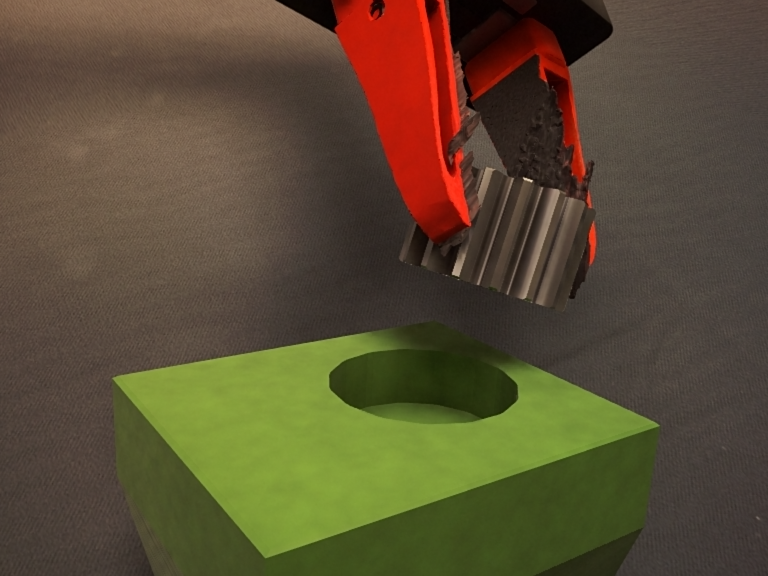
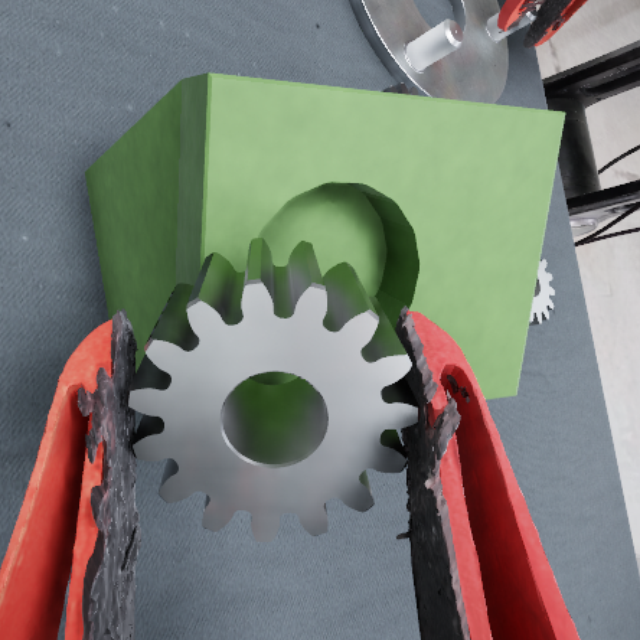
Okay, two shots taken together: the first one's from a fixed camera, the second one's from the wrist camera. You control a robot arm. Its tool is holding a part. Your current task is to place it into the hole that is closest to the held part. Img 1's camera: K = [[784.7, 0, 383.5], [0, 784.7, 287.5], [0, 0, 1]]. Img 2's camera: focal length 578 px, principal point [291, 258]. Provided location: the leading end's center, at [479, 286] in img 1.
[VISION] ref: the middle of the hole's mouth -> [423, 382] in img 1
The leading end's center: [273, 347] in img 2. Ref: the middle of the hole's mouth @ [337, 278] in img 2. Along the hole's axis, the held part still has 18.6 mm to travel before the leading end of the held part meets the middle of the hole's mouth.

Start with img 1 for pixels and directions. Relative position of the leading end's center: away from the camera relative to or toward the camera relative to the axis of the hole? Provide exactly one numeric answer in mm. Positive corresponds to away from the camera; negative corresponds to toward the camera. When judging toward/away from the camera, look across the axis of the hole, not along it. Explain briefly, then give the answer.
Img 1: leading end at [479, 286], hole at [423, 382]
Img 2: leading end at [273, 347], hole at [337, 278]
Let g be the gap along the axis, d the offset away from img 1's camera, and s the offset to the right in img 1
s ≈ 11.7 mm
In img 1 it looks 24.7 mm out along the axis: 0.92 g + 0.38 d - 0.01 s = 24.7
In img 2 it looks 17.2 mm across the axis (down is positive): 0.98 d - 0.21 s = 17.2
Solving: g = 18.7 mm, d = 20.1 mm
=> 20.1
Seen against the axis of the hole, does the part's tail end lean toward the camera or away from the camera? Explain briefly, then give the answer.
If it were straight, the part would be seen about 75° from end-on
It's seen about 90° from end-on
Its tail end leans 90 - 75 = 15° away from the camera, so its leading end points toward the camera
=> Away
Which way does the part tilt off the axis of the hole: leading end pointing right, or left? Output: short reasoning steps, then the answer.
Leading end at [479, 286]
20 mm back along its center line: [504, 208]
If it were straight, that would be at [486, 206]
The difference has a component of 19.0 px right
At about 4.13 px/mm, that's 19.0 / 4.13 = 4.6 mm
Its tail end leans asin(4.6 / 20) = 13° that way, so its leading end points left
=> Left
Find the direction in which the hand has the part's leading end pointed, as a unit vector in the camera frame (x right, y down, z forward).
[-0.30, 0.95, 0.04]
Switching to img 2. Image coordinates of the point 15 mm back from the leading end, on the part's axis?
[273, 385]
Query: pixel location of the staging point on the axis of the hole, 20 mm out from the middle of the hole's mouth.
[383, 305]
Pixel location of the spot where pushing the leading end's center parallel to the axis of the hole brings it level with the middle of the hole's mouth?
[243, 315]
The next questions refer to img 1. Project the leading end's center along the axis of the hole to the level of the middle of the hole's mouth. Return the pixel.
[473, 356]
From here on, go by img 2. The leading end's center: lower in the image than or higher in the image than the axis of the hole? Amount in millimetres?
5.9 mm lower
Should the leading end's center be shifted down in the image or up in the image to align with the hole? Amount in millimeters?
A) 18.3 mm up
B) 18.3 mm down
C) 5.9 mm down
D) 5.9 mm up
D
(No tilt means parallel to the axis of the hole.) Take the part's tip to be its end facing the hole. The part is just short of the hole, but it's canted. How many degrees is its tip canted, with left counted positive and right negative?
-20°
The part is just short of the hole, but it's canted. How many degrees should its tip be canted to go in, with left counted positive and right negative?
+20°
